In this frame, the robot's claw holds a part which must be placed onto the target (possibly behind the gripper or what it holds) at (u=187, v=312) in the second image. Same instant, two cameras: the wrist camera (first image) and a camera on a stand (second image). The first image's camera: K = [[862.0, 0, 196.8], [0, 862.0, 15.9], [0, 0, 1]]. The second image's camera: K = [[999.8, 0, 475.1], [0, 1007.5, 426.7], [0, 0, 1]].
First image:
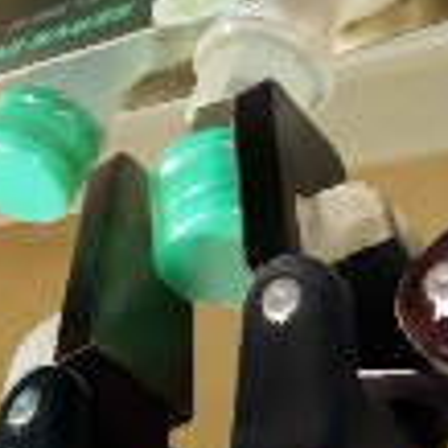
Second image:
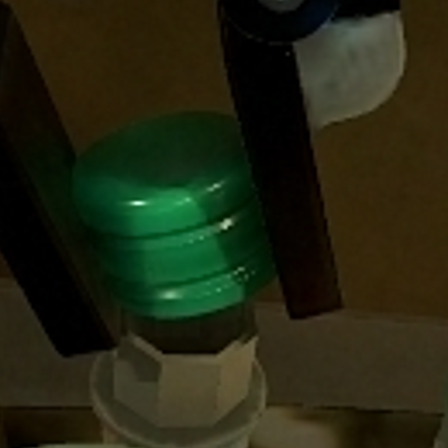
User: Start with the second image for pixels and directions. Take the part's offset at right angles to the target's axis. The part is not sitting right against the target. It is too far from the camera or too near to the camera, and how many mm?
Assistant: Too far from the camera, by 2.2 mm.
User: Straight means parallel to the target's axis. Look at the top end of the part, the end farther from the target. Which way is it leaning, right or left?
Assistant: Left
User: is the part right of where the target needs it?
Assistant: yes
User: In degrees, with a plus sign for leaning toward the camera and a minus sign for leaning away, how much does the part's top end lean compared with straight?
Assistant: -11.1°
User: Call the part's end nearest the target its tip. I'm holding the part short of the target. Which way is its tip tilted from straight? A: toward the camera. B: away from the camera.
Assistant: A
